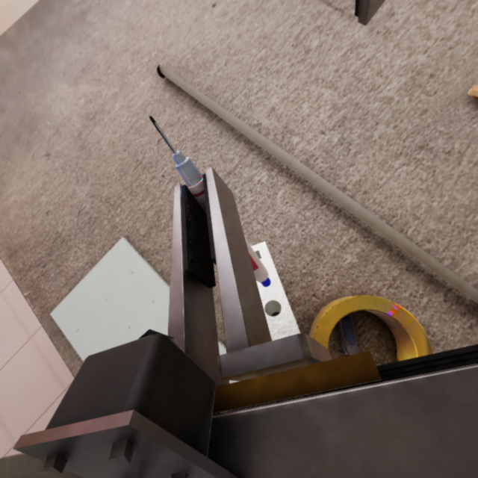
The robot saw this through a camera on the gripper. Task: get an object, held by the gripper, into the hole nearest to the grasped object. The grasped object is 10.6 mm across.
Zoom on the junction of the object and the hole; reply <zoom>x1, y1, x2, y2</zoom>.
<zoom>220, 250, 320, 350</zoom>
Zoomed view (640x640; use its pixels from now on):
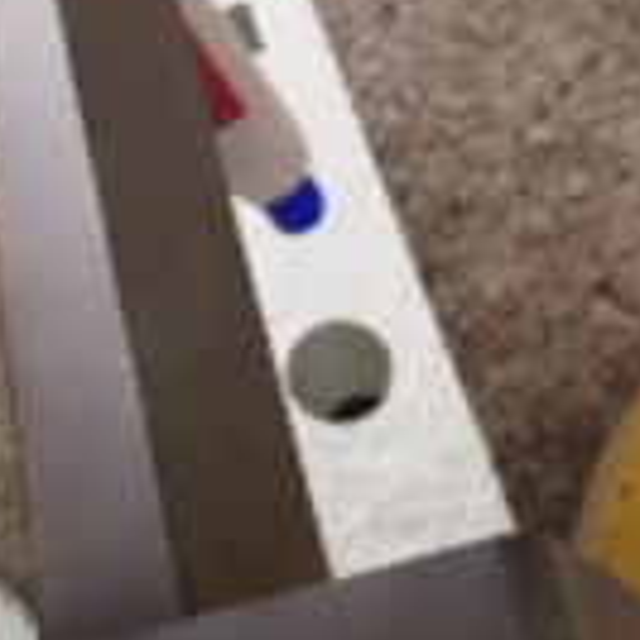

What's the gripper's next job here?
Swing the object's rear end 10° right and 16° closer to the camera, pivoting on its leading end. Shift the object 2.7 mm left and 1.7 mm closer to the camera. Then push it straight in.
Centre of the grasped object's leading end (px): (301, 214)
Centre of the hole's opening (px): (339, 371)
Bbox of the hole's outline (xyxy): [285, 319, 393, 423]
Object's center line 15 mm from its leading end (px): (243, 131)
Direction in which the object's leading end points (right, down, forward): [0.47, 0.68, 0.56]
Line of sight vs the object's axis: 45°
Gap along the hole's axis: 40.1 mm
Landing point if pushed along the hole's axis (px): (353, 352)
